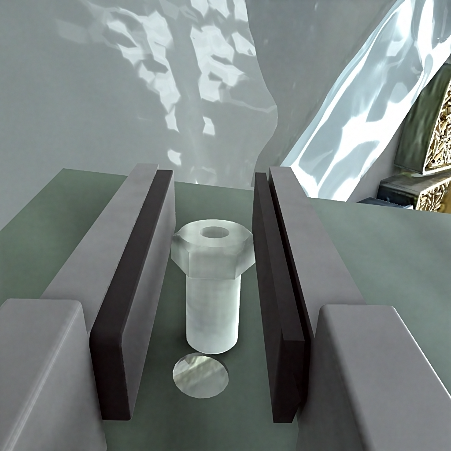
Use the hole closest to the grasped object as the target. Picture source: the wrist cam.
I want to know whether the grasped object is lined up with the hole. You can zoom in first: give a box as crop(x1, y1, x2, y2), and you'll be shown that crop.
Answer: crop(80, 170, 360, 450)
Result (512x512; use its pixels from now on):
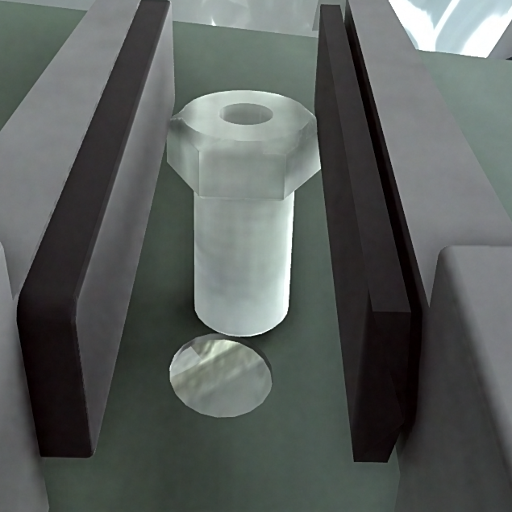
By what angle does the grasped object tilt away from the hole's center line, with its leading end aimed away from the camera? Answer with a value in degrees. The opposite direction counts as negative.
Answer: -7
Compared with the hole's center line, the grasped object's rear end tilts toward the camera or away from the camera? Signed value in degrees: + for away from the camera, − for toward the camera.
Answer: 7
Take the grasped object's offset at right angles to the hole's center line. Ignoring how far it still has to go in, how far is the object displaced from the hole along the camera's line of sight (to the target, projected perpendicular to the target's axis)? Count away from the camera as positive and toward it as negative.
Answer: +8 mm
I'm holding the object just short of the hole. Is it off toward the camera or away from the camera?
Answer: It's off away from the camera.
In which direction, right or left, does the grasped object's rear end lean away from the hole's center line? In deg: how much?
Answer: left, 5°
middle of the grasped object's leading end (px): (241, 308)
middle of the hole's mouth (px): (221, 373)
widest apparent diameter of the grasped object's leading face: 94 px
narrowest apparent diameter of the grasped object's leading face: 59 px
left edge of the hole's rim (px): (170, 366)
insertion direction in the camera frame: [-0.12, 0.86, 0.49]
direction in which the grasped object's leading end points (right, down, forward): [-0.03, 0.92, 0.38]
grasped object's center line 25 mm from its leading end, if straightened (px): (265, 129)
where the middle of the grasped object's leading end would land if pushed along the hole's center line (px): (239, 320)
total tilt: 9°
